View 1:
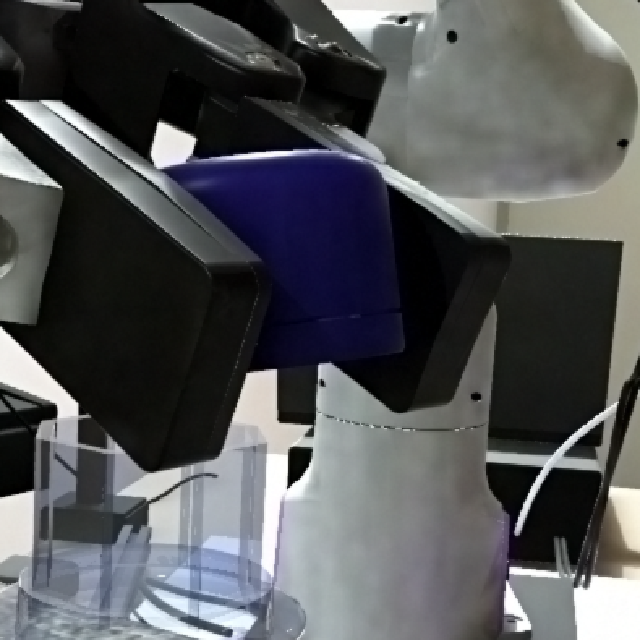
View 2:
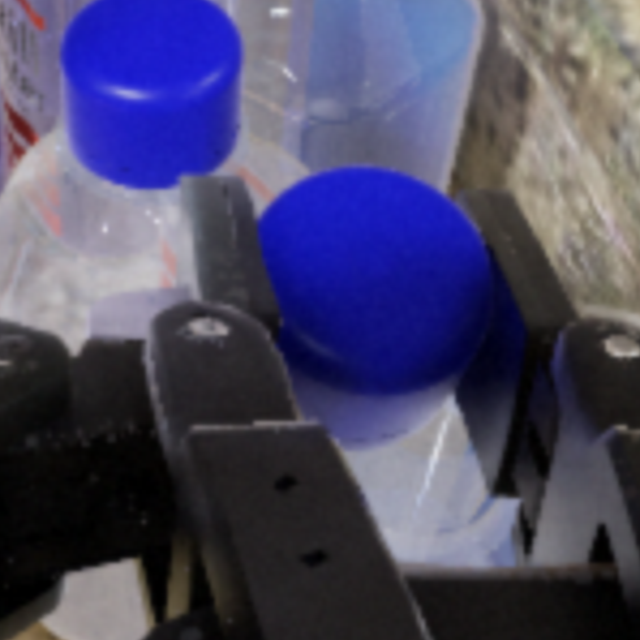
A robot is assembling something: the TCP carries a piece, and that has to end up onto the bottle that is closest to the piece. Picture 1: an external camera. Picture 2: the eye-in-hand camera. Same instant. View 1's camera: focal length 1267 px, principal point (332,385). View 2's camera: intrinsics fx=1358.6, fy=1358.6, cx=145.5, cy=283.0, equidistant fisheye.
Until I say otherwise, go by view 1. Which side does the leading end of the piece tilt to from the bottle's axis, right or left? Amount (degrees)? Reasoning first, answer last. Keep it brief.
Leading end at (266,366)
20 mm back along its center line: (243,175)
If it were straight, that would be at (275,173)
The difference has a component of 31.3 px left
At about 9.72 px/mm, that's 31.3 / 9.72 = 3.2 mm
Its upper end leans asin(3.2 / 20) = 9° that way, so its leading end points right
Answer: 9 degrees right

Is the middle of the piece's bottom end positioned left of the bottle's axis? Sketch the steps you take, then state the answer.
Leading end at (266,366), bottle at (152,431)
Gap along the axis ≈ 6.3 mm
Pushed straight on, it lands at (263,426)
Its miss has a component of 110.7 px right
Scale that way ≈ 9.78 px/mm
Offset = 110.7 / 9.78 = 11.3 mm
Answer: No

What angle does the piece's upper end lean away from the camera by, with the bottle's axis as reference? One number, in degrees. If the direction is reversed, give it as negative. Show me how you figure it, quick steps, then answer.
If it were straight, the piece would be seen about 83° from end-on
It's seen about 89° from end-on
Its upper end leans 89 - 83 = 6° away from the camera, so its leading end points towards the camera
Answer: 6

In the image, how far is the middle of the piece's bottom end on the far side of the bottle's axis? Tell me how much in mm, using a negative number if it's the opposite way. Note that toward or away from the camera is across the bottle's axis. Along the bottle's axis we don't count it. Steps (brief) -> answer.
View 1: leading end at (266,366), bottle at (152,431)
View 2: leading end at (345,341), bottle at (435,391)
Let g be the gap along the axis, d the offset away from view 1's camera, and s the offset to the right in view 1
s ≈ 11.3 mm
In view 1 it looks 7.1 mm out along the axis: 0.98 g + 0.18 d - 0.01 s = 7.1
In view 2 it looks 2.7 mm out along the axis: 0.58 g - 0.76 d + 0.28 s = 2.7
Solving: g = 6.4 mm, d = 5.5 mm
Answer: 5.5
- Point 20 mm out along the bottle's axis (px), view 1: (159,230)
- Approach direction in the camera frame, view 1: [-0.06, 0.99, 0.14]
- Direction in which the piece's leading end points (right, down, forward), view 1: [0.12, 0.99, 0.04]
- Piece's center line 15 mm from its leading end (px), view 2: (367,286)
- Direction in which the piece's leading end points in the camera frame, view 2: [-0.04, 0.46, 0.88]
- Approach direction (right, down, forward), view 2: [0.01, 0.62, 0.78]
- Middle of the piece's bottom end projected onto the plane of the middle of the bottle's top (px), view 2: (339,370)
